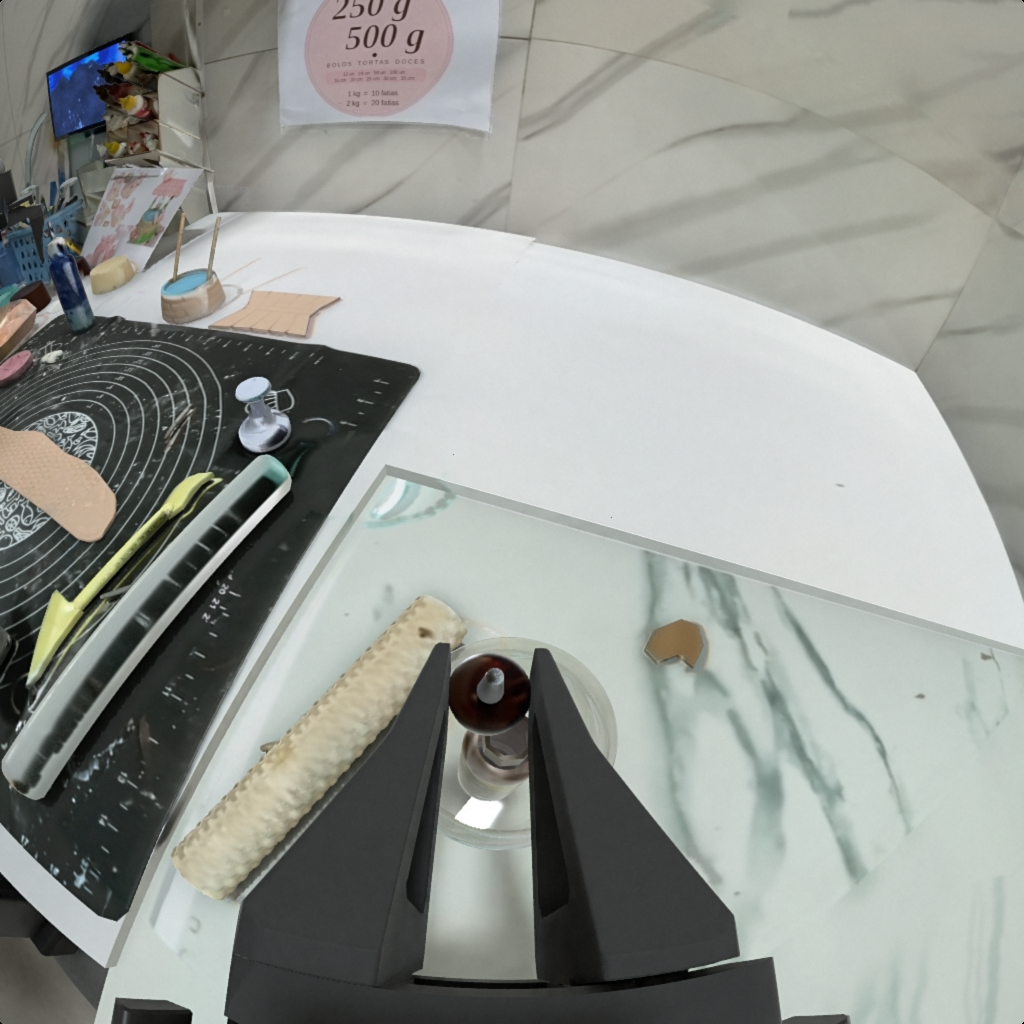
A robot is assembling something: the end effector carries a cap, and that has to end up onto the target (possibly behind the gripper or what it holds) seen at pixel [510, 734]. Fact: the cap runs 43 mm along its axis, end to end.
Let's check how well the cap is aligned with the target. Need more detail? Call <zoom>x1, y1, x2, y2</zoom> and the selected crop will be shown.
<zoom>310, 510, 600, 800</zoom>
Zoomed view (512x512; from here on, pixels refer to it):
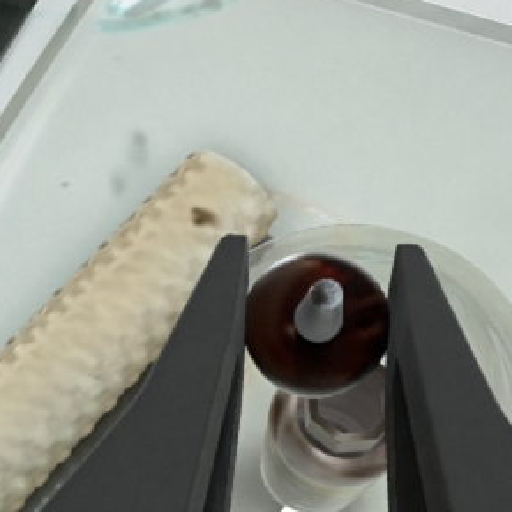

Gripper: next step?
Swing the cap's top 12.1° further from the camera, pivoting on its lower end. Shift the cap 9.4 mm to the right and 4.5 mm nearer to the camera. Then slide it straight on.
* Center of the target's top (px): (354, 397)
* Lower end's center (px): (313, 332)
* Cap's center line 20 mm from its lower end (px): (318, 317)
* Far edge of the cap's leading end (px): (335, 271)
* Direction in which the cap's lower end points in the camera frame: [-0.08, 0.46, 0.89]
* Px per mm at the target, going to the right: 6.2
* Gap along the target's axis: 11.7 mm
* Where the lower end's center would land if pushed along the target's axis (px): (308, 354)
